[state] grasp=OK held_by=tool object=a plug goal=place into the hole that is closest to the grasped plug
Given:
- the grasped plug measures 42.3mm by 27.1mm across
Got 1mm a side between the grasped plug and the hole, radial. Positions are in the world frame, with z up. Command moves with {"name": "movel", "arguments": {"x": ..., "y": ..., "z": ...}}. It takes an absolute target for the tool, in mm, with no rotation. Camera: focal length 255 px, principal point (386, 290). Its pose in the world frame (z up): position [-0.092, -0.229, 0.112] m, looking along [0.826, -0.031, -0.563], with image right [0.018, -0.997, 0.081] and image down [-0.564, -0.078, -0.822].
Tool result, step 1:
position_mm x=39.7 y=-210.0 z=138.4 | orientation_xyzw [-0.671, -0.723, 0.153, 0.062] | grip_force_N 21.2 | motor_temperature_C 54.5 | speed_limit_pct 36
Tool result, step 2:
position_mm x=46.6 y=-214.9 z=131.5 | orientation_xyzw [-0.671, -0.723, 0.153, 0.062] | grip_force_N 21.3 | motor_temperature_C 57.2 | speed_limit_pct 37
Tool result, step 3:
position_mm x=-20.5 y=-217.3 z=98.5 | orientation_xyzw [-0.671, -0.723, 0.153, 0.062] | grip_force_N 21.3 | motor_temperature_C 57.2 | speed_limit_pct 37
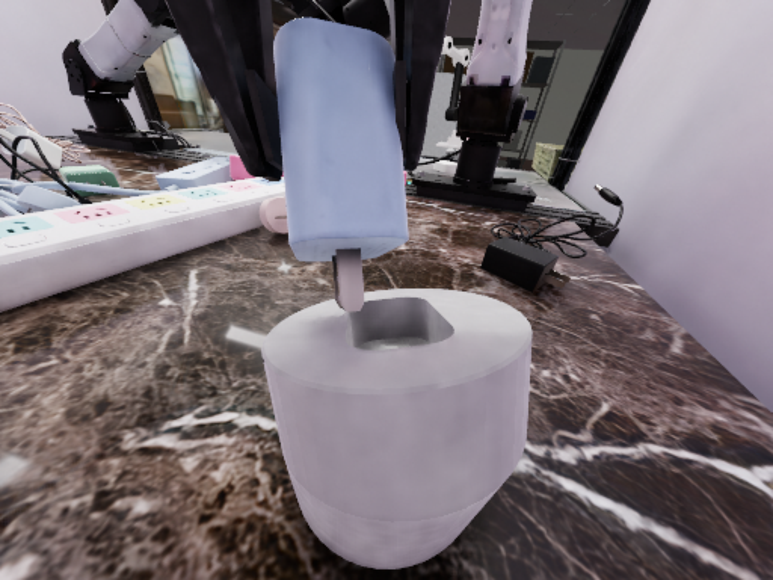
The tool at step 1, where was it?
x=39.7 y=-210.0 z=138.4

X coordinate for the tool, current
-20.5

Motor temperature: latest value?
57.2 C

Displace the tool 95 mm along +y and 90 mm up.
{"name": "movel", "arguments": {"x": -20.5, "y": -122.3, "z": 188.5}}
